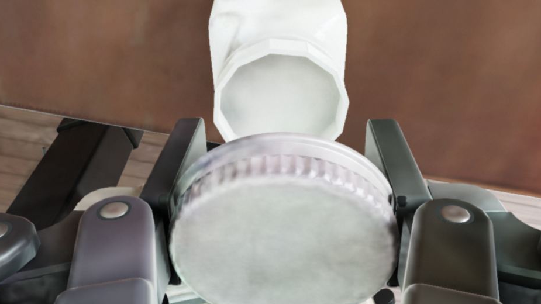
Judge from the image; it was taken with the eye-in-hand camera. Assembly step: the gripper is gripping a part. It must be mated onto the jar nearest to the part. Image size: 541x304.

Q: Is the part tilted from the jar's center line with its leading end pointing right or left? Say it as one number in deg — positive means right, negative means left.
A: 1
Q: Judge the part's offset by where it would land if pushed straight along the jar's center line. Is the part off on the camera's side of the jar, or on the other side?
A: the camera's side
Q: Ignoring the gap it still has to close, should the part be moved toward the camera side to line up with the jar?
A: No
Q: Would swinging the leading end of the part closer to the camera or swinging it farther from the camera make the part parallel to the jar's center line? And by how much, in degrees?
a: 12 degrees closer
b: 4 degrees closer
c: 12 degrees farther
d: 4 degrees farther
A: d
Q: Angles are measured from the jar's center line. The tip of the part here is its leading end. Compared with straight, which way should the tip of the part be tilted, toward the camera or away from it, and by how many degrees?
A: Away from the camera, 4°
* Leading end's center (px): [282, 220]
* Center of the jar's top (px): [280, 112]
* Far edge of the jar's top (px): [282, 166]
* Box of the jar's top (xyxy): [213, 48, 348, 166]
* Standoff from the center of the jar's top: 48.1 mm
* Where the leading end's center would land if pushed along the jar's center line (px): [278, 100]
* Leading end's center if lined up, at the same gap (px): [285, 233]
